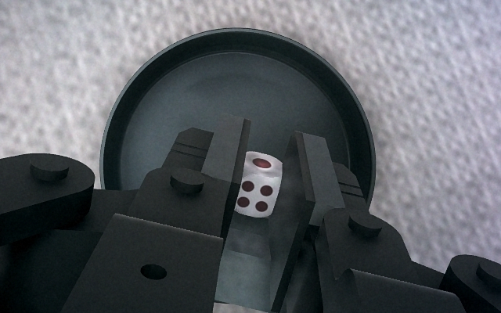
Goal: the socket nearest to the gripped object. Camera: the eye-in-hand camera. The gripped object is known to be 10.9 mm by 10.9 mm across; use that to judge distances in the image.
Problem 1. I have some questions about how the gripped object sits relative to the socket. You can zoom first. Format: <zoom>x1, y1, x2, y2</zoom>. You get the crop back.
<zoom>160, 150, 300, 290</zoom>
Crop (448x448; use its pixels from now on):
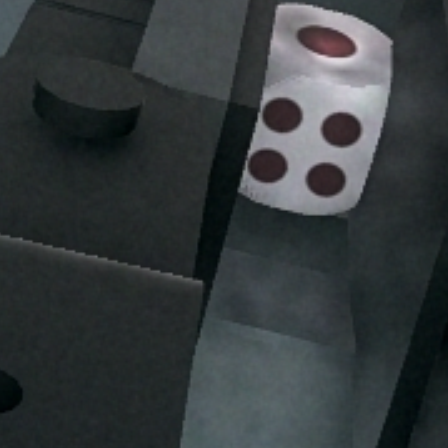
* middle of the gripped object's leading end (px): (288, 172)
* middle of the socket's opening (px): (280, 230)
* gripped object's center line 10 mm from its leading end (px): (323, 53)
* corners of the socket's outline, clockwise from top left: (194, 179), (360, 222), (374, 285), (191, 239)
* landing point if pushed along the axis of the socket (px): (276, 213)

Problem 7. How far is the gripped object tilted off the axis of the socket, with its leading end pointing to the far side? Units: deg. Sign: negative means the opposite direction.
15

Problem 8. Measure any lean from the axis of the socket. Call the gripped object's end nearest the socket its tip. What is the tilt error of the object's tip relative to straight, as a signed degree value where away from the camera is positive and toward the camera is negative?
+15°

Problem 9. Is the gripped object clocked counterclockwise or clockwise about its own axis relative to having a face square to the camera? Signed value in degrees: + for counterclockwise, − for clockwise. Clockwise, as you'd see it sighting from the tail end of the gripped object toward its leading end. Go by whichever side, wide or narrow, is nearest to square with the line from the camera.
6

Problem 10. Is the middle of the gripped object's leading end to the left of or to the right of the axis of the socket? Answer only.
left

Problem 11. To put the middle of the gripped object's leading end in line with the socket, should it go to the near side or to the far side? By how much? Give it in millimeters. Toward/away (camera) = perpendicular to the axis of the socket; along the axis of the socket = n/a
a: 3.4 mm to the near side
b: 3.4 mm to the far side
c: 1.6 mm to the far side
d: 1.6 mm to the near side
a

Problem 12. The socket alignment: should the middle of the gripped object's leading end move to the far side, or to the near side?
near side
